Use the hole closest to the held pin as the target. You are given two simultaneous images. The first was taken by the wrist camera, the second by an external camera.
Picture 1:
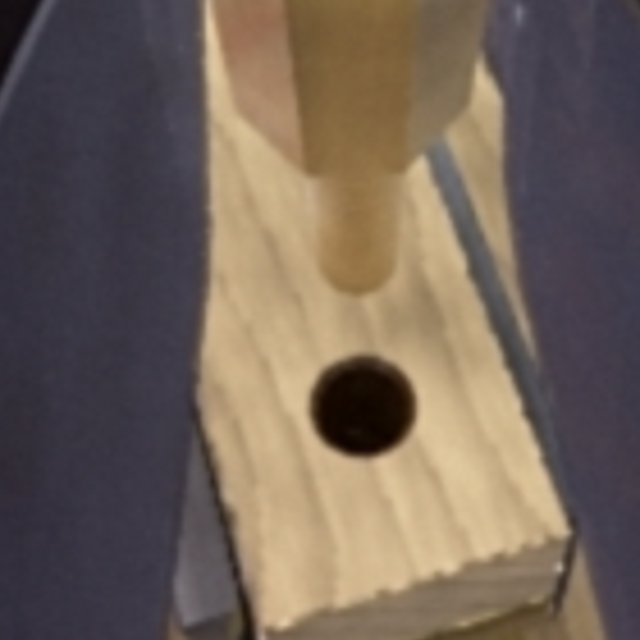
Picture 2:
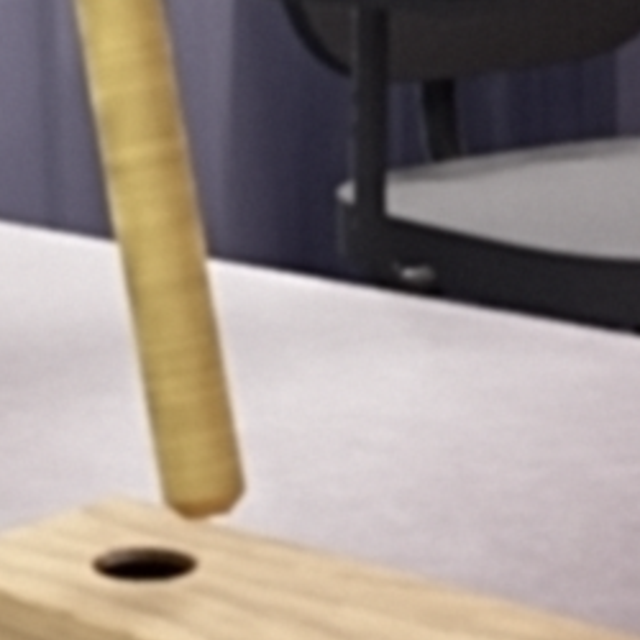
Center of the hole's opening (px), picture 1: (363, 405)
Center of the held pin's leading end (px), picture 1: (356, 258)
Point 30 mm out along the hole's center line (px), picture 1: (360, 188)
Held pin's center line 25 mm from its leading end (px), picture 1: (354, 162)
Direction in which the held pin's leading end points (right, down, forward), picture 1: [0.00, 0.41, 0.91]
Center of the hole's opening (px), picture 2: (144, 563)
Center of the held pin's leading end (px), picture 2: (208, 516)
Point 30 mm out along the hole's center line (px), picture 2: (129, 159)
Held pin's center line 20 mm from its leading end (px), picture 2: (158, 233)
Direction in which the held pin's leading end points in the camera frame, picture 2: [0.16, 0.98, -0.13]
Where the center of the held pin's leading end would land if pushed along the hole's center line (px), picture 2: (210, 597)
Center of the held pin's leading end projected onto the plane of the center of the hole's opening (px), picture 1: (357, 296)

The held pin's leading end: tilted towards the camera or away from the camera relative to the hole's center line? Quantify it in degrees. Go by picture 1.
16° away

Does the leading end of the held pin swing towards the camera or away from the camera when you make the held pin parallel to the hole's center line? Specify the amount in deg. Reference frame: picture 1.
16° towards

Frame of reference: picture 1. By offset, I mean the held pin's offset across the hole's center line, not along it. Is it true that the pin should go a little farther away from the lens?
No

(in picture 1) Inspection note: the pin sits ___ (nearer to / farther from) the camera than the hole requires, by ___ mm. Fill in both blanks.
Farther from, 9 mm

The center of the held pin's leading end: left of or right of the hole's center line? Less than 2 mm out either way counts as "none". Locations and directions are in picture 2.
Right

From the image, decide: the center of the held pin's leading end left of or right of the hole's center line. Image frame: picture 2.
Right

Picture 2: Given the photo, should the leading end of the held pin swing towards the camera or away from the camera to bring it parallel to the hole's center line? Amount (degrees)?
14° away

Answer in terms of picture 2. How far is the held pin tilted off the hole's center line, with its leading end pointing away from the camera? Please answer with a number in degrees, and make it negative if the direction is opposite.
-14
